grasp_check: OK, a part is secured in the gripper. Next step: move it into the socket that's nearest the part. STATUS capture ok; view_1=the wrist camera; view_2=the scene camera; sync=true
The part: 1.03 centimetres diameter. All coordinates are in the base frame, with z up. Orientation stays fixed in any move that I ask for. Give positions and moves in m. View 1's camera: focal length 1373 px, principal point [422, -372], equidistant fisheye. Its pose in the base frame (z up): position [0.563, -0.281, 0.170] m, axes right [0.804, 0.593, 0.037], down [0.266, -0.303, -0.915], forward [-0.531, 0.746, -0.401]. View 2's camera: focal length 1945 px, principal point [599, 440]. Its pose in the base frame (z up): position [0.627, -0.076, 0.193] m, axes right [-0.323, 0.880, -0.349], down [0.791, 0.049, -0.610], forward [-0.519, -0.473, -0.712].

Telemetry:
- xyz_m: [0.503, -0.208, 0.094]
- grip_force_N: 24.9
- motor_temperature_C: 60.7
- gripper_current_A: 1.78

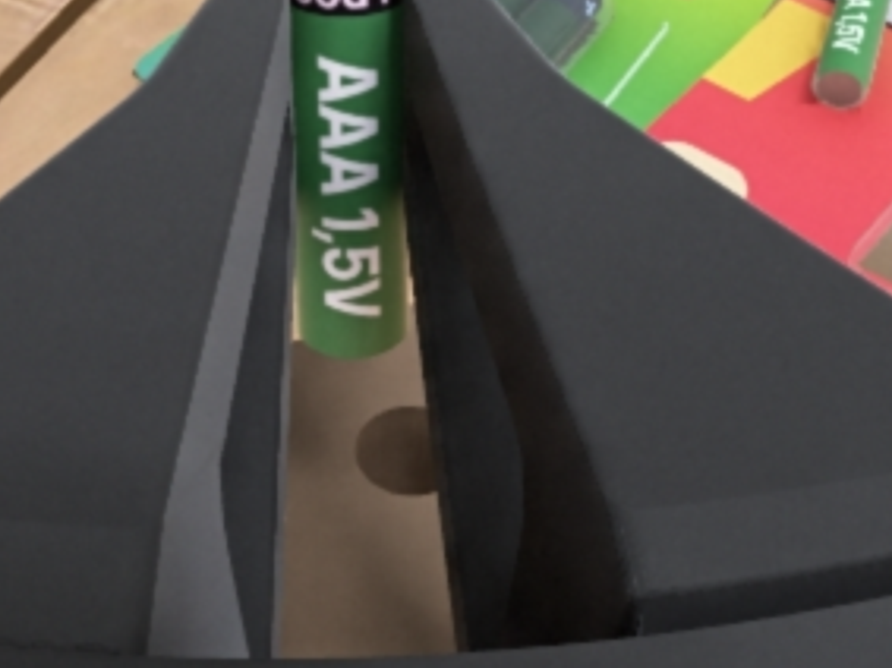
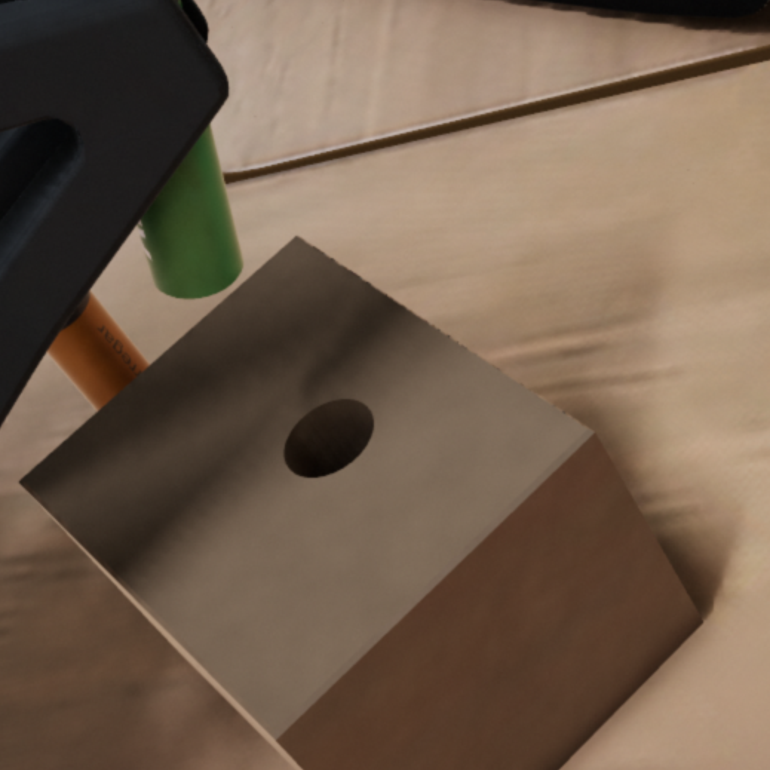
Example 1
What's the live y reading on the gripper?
-0.208 m
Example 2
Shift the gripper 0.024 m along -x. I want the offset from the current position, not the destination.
[-0.024, 0.000, 0.000]
